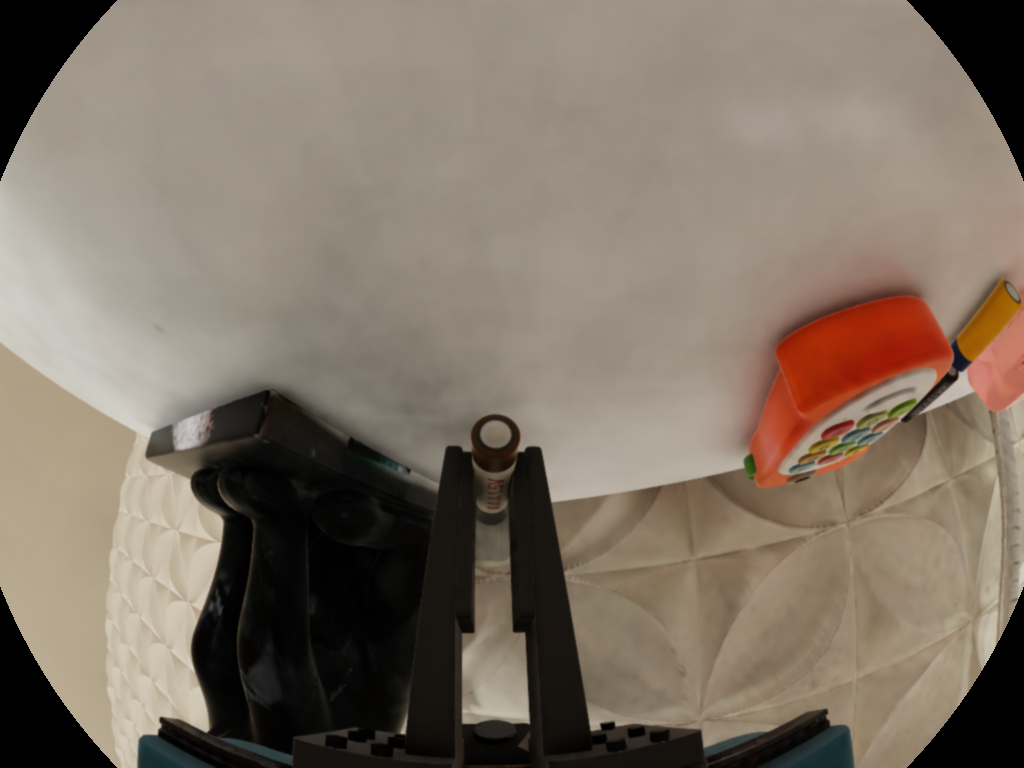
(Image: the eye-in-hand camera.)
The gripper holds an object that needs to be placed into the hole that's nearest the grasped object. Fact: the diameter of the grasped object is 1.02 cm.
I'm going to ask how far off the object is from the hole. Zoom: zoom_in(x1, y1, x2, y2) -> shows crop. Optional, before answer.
zoom_in(430, 430, 550, 550)
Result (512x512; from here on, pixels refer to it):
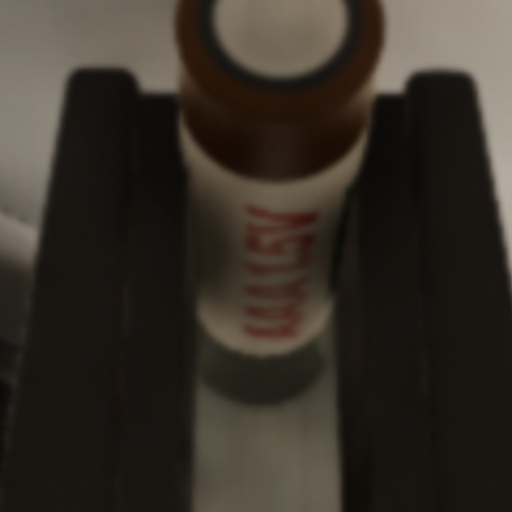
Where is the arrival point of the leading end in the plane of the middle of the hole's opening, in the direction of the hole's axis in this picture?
[263, 312]
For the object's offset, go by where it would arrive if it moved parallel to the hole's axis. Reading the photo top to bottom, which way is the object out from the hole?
Toward the top
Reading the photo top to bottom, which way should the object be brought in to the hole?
Toward the bottom
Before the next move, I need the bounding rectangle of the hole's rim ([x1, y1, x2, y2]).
[184, 262, 334, 406]
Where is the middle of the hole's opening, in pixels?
[259, 333]
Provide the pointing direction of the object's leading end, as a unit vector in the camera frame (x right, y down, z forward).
[-0.07, 0.57, 0.82]
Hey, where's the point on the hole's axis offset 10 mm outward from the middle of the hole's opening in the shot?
[258, 305]
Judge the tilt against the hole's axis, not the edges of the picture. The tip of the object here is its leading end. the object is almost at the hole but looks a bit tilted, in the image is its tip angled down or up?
its tip is angled down.
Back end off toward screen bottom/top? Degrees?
Toward screen top, 4°
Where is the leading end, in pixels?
[263, 289]
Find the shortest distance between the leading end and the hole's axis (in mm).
1.7 mm
